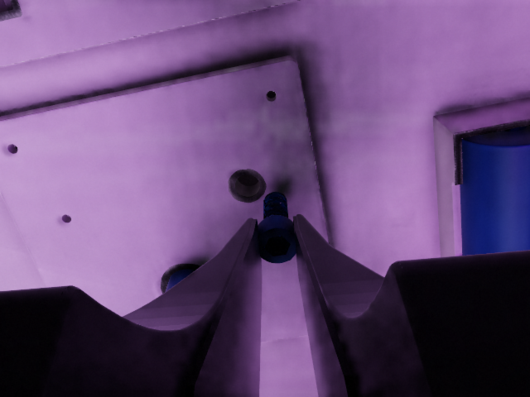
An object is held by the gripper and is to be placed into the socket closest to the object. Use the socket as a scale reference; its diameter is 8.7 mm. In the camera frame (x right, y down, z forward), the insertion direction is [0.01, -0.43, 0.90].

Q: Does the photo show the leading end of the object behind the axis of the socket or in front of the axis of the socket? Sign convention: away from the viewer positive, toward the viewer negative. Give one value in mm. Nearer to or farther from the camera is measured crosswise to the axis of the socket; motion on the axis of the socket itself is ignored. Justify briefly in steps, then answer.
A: Leading end at (275, 201), socket at (247, 186)
Gap along the axis ≈ 3.8 mm
Pushed straight in, it lands at (275, 196)
Its miss has a component of 9.7 px away from the viewer
Scale that way ≈ 2.57 px/mm
Offset = 9.7 / 2.57 = 3.8 mm
=> +3.8

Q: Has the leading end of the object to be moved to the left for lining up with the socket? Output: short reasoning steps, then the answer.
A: Leading end at (275, 201), socket at (247, 186)
Gap along the axis ≈ 3.8 mm
Pushed straight in, it lands at (275, 196)
Its miss has a component of 27.9 px to the right
Scale that way ≈ 2.83 px/mm
Offset = 27.9 / 2.83 = 9.9 mm
=> yes

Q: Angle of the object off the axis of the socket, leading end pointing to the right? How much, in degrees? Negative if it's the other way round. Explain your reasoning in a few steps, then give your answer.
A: Leading end at (275, 201)
20 mm back along its center line: (276, 231)
If it were straight, that would be at (275, 229)
The difference has a component of 0.8 px to the right
At about 3.23 px/mm, that's 0.8 / 3.23 = 0.2 mm
Its tail end leans asin(0.2 / 20) = 1° that way, so its leading end points to the left
=> -1
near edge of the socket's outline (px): (247, 174)
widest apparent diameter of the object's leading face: 24 px
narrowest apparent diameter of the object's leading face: 20 px
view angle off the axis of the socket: 24°
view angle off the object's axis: 28°
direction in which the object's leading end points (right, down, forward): [0.00, -0.46, 0.89]
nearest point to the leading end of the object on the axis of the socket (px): (247, 190)
